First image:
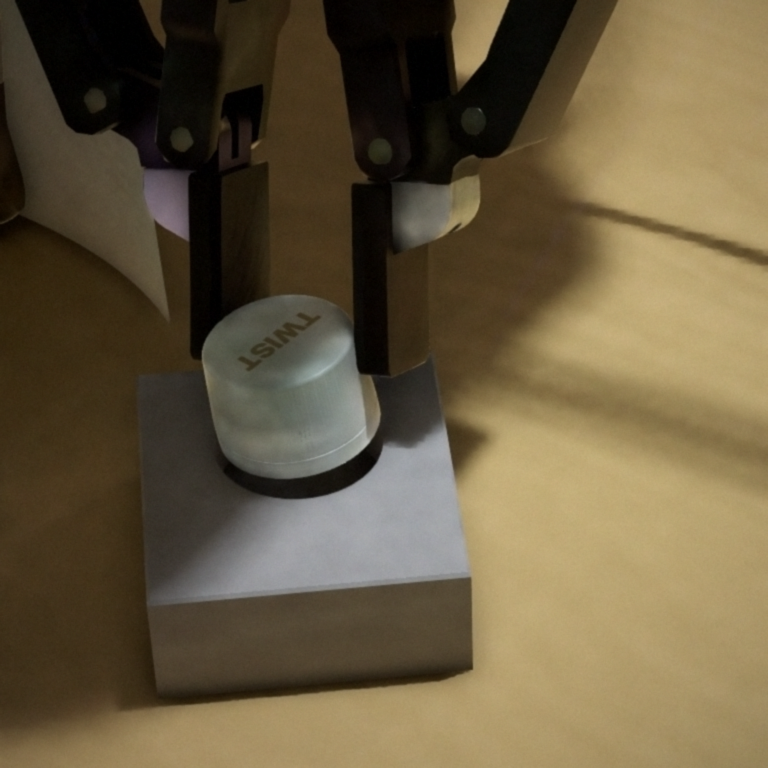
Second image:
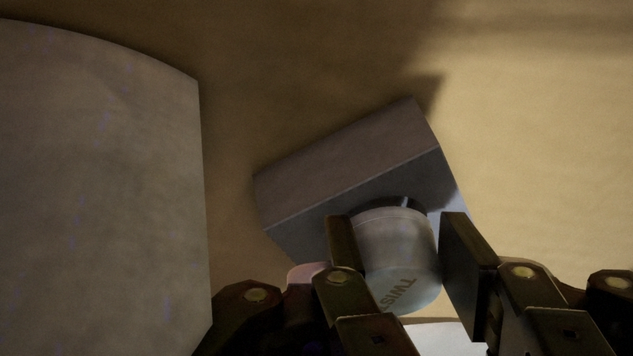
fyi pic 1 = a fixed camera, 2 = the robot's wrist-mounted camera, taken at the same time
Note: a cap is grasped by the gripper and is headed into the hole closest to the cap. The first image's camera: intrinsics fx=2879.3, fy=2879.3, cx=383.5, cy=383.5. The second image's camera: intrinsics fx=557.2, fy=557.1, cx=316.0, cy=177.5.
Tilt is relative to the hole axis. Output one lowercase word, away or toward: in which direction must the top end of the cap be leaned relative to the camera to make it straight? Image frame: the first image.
toward

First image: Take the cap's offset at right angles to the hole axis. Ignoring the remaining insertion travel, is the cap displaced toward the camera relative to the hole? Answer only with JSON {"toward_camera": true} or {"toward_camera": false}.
{"toward_camera": false}

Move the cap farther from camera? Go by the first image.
No

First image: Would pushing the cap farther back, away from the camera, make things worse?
Yes

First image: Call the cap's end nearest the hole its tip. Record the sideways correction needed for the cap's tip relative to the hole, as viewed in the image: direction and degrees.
Left, 7°

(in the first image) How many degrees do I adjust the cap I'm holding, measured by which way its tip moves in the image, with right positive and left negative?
-7°

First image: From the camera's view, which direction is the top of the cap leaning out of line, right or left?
Left
